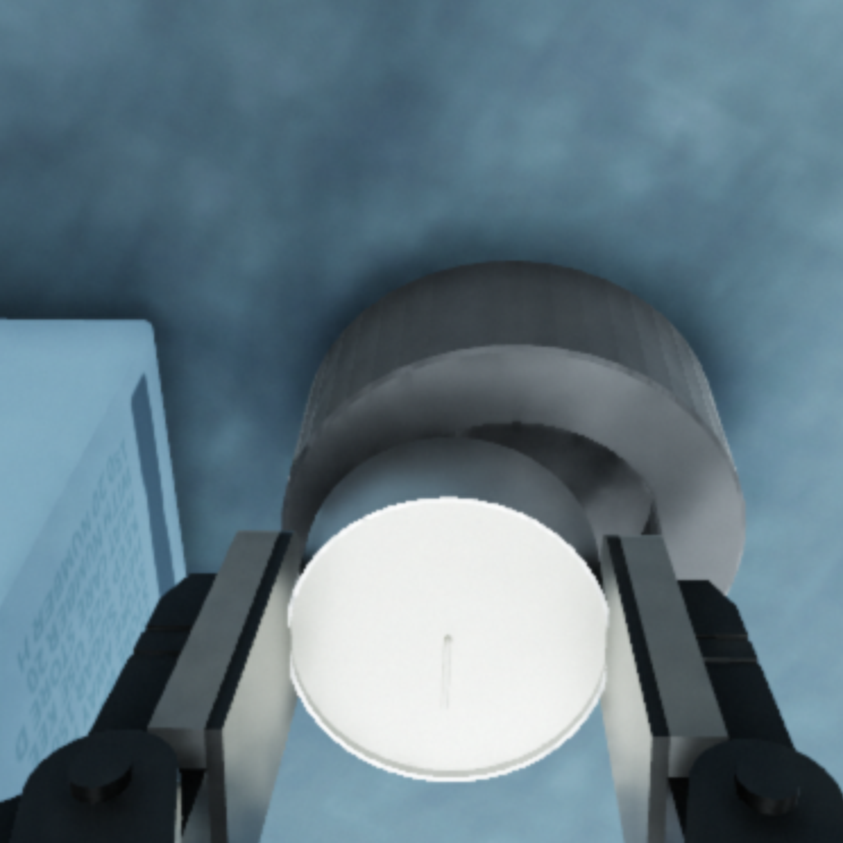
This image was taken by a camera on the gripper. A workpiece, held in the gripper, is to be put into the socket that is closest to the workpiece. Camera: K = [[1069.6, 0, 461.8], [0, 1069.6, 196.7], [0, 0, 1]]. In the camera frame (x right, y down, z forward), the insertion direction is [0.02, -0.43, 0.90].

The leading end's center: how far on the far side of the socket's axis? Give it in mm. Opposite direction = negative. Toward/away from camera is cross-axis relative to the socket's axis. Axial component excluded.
-0.4

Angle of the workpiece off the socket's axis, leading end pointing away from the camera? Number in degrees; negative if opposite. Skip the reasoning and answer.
10.8

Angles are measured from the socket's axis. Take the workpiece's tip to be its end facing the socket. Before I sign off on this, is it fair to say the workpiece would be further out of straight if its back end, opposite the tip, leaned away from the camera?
No

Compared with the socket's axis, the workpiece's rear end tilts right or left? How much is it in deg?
0.2 degrees right

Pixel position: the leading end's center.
[451, 569]

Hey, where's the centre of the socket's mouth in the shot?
[512, 543]

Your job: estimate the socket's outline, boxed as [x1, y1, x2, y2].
[365, 422, 662, 650]

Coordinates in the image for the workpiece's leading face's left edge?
[305, 568]

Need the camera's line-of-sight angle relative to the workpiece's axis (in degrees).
33.7

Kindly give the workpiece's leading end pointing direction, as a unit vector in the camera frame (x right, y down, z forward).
[0.02, -0.25, 0.97]

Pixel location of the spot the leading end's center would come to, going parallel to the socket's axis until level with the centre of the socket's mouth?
[452, 540]
